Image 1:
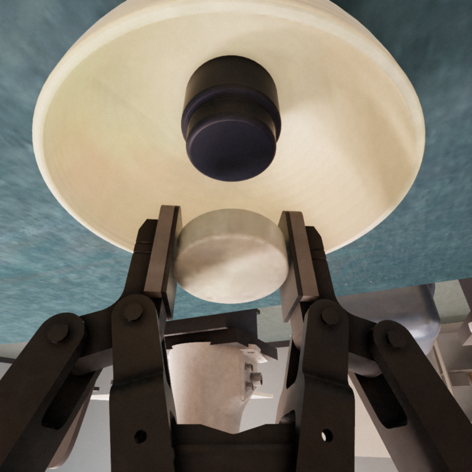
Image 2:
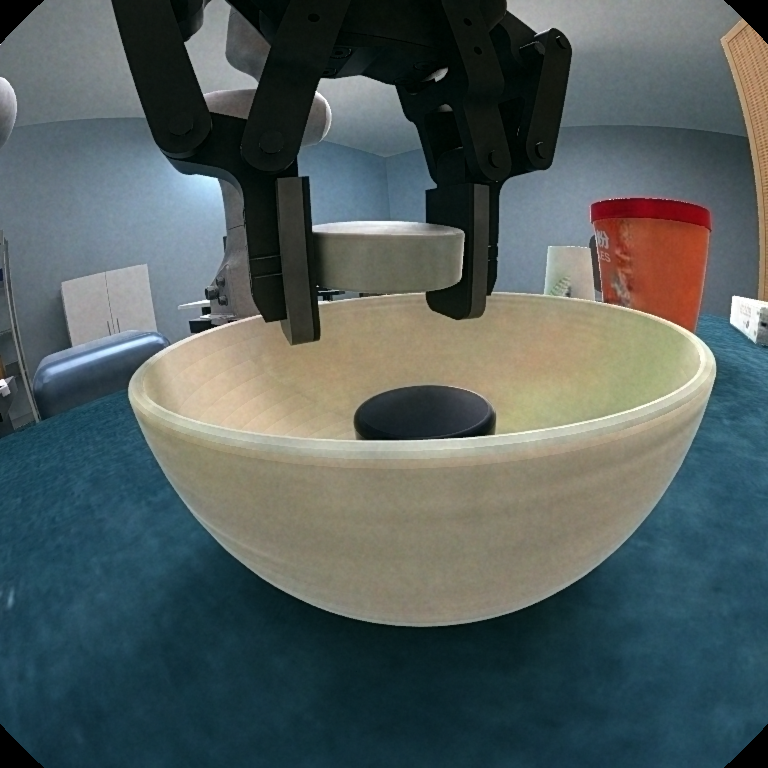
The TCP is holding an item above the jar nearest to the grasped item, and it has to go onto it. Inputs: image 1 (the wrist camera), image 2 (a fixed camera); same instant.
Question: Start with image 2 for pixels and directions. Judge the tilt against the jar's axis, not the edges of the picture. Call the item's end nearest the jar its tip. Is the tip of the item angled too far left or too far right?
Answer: Too far left
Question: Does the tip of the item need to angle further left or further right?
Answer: Further right
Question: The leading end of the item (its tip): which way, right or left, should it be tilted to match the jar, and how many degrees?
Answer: Right, 5°
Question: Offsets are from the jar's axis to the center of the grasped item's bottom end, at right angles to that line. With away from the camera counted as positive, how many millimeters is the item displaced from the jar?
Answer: 14.5 mm
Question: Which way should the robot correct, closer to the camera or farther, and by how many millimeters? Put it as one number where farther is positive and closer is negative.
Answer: -14.5 mm
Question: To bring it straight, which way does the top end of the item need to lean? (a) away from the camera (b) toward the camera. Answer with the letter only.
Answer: a
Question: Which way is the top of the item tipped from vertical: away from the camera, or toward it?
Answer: toward
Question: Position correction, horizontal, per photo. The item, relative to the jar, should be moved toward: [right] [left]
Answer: Right
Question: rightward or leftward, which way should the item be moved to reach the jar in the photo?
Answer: rightward
